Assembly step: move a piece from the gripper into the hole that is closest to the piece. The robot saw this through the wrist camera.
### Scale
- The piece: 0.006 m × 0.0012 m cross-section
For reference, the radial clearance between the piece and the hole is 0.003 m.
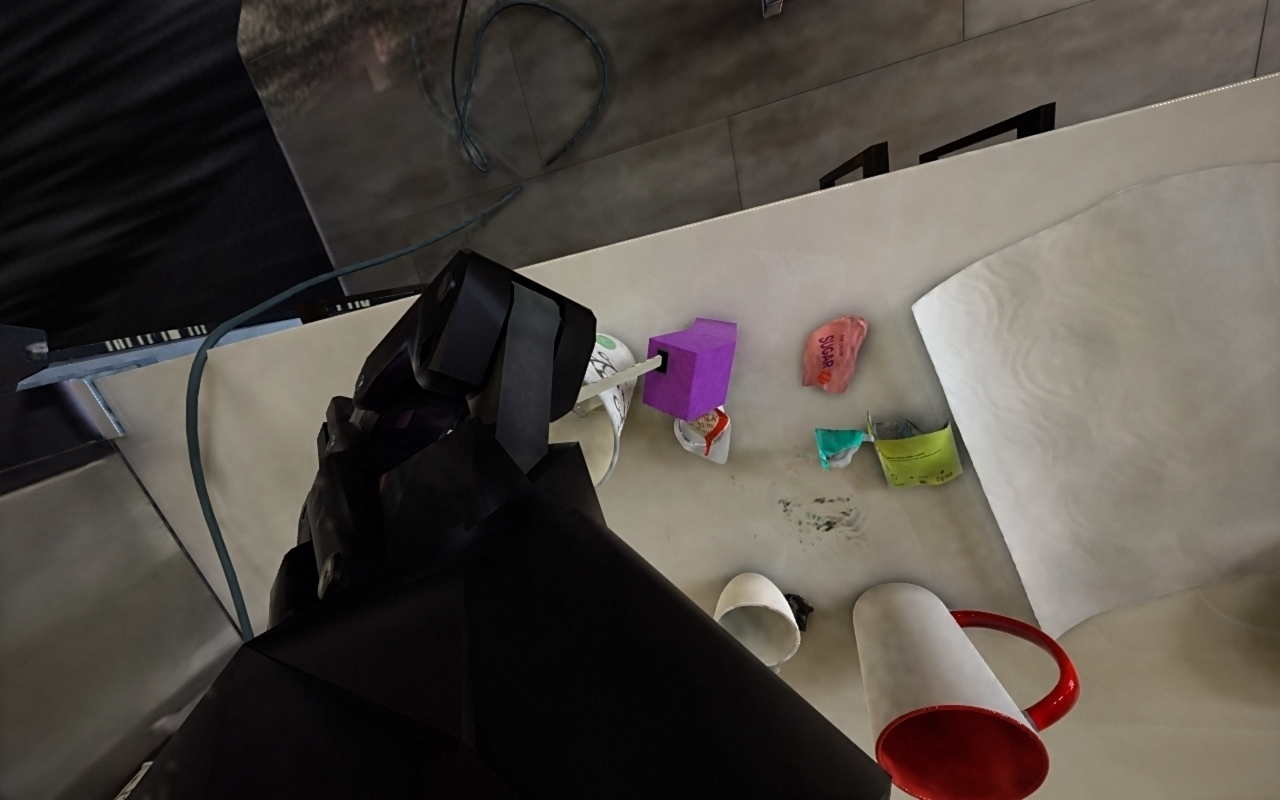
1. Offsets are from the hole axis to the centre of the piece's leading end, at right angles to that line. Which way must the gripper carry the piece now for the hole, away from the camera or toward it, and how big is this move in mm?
Away from the camera, 4 mm.

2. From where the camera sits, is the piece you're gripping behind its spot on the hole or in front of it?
In front
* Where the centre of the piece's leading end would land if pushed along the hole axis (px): (667, 358)
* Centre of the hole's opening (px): (662, 361)

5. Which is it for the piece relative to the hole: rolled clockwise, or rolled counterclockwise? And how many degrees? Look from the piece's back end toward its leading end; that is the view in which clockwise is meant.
Hard to tell from this view: somewhere between 17.0° clockwise and 10.0° counterclockwise. I'd look again from closer, or from another side.
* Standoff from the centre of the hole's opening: 6 mm
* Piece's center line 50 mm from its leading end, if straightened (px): (591, 379)

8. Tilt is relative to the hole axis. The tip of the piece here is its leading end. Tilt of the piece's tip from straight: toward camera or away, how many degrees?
Away, 2.1°

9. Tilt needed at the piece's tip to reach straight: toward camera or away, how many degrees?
Toward, 2.1°
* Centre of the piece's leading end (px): (660, 360)
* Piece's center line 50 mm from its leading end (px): (596, 387)

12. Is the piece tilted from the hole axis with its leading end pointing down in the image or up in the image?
Up
